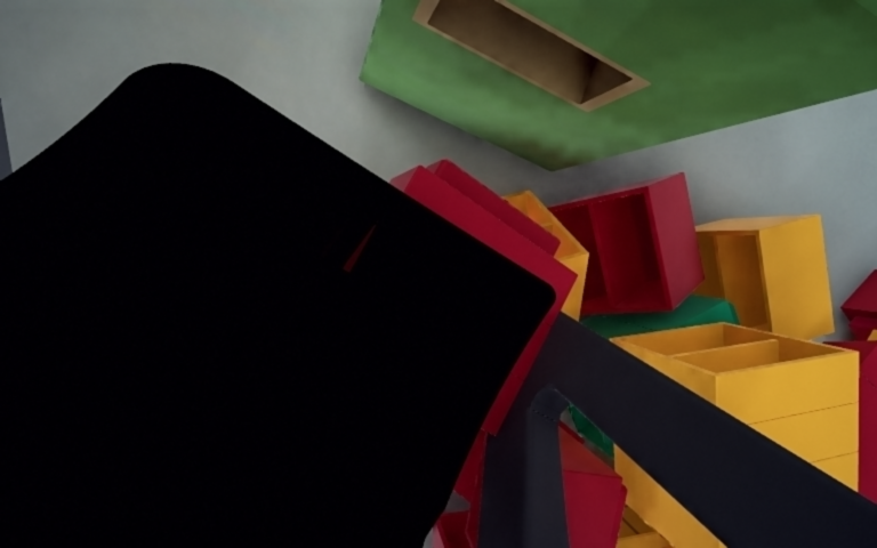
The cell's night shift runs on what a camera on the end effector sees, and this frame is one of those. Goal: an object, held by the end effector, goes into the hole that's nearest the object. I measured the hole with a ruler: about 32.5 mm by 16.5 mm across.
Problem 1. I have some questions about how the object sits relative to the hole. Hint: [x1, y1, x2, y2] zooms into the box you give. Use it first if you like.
[360, 0, 790, 430]
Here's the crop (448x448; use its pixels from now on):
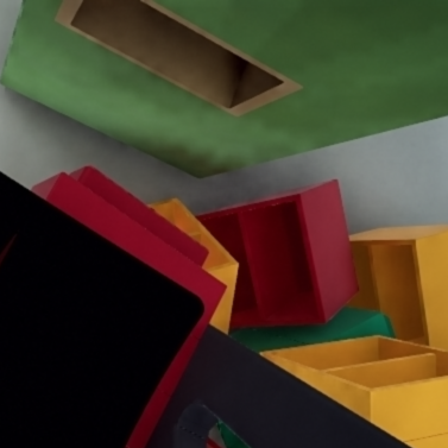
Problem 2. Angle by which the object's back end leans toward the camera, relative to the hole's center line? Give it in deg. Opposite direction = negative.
7
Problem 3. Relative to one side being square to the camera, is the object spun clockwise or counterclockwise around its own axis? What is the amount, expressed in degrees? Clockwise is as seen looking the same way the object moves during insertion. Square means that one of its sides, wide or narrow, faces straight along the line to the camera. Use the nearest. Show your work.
Across its leading end, its midline runs from (79, 167) to (197, 251)
Square to the camera, that would run from (73, 174) to (209, 248)
So it's rolled about 21° clockwise
Answer: 21° clockwise
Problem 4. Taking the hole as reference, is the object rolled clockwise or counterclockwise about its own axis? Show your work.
Across its leading end, its midline runs from (79, 167) to (197, 251)
Matched to the hole, that would run from (77, 168) to (200, 251)
So it's rolled about 5° clockwise
Answer: Clockwise
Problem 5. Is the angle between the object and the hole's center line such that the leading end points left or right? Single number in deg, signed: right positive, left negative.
8
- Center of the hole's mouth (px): (172, 52)
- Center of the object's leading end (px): (141, 211)
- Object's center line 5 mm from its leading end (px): (126, 237)
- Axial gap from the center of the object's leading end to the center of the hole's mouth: 25.8 mm
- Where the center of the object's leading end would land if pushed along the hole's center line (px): (198, 62)
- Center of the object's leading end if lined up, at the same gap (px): (115, 201)
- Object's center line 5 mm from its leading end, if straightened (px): (130, 240)
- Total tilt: 11°
